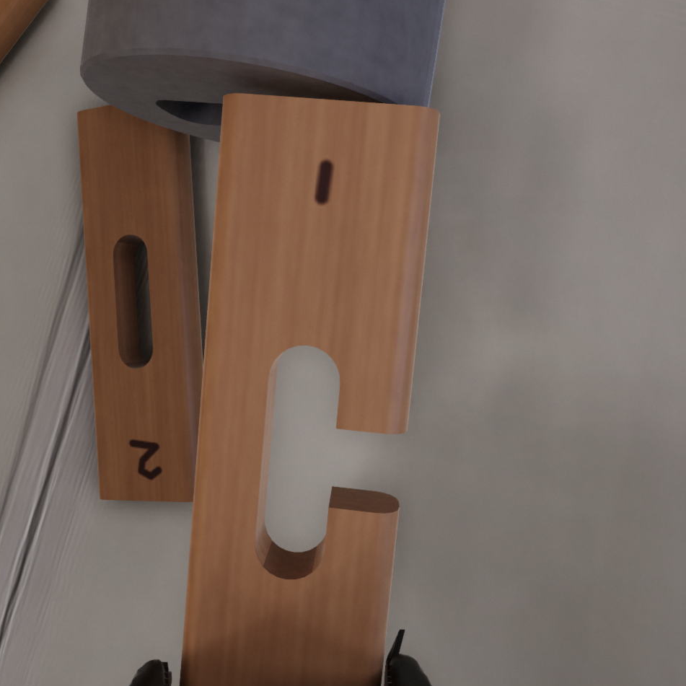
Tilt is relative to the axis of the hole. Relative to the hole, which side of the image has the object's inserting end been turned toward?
Left

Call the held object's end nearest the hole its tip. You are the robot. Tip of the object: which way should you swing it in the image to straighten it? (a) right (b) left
a

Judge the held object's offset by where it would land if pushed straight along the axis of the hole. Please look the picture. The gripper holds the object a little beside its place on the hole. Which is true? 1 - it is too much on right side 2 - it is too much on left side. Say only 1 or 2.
1

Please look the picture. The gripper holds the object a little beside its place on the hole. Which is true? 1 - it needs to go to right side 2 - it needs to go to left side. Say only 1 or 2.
2

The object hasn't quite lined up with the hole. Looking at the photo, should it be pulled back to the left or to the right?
It should be pulled back to the left.

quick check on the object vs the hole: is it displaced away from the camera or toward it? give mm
toward the camera, 21.0 mm

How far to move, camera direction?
21.0 mm away from the camera.
